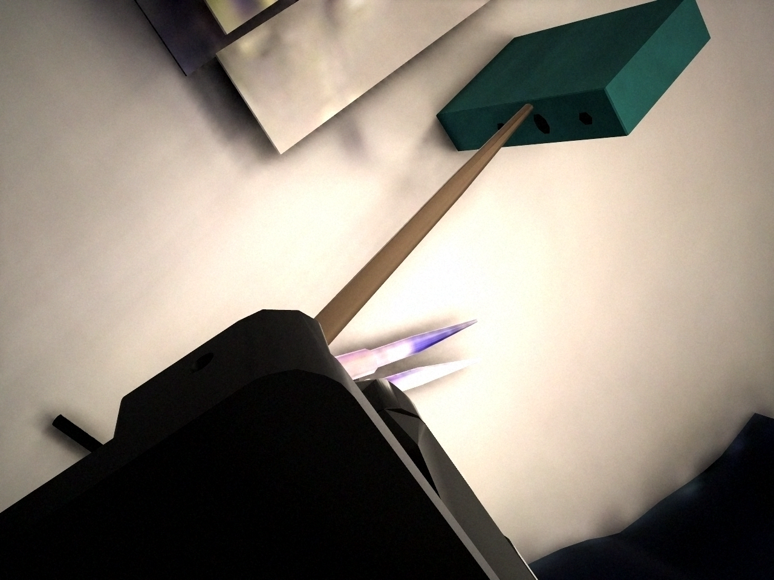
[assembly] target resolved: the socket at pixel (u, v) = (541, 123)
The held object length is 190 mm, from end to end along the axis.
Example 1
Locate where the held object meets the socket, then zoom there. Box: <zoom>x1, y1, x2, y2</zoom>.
<zoom>460, 50, 600, 190</zoom>
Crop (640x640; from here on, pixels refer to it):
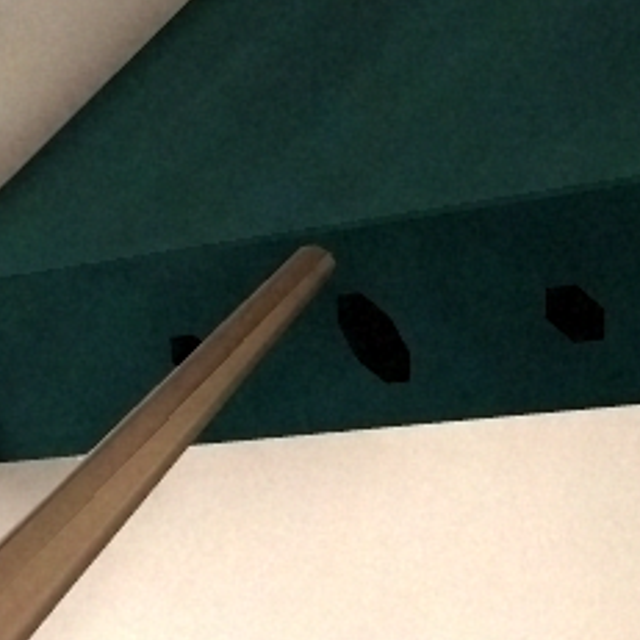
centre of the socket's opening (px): (373, 338)
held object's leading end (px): (316, 260)
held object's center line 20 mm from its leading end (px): (127, 465)
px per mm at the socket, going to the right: 15.9
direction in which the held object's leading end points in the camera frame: [0.62, -0.69, 0.37]

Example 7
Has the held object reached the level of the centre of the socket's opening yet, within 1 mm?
no
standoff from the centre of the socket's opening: 3.5 mm
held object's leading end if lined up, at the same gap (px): (342, 372)
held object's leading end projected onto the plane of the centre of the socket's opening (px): (348, 226)
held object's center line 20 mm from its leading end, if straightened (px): (122, 466)

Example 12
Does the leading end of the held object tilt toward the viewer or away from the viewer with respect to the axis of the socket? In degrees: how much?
1 degree away

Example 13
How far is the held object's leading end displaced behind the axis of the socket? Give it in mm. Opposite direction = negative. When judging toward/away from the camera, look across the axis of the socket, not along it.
-6.3

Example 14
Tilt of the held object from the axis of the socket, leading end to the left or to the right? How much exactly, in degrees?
0 degrees
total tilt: 1 degree
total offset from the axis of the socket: 8.6 mm
